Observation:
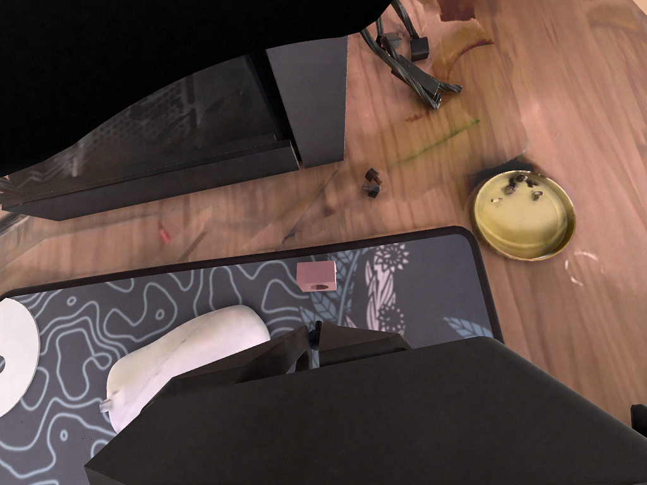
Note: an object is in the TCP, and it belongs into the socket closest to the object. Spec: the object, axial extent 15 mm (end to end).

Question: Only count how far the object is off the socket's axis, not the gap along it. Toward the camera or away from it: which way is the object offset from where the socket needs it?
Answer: Away

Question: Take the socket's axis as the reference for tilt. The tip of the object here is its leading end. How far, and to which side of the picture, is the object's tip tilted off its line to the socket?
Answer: 4° to the right

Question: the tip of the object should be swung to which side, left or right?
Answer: left

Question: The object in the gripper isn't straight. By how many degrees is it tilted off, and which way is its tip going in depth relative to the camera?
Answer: 24°, tip away from the camera
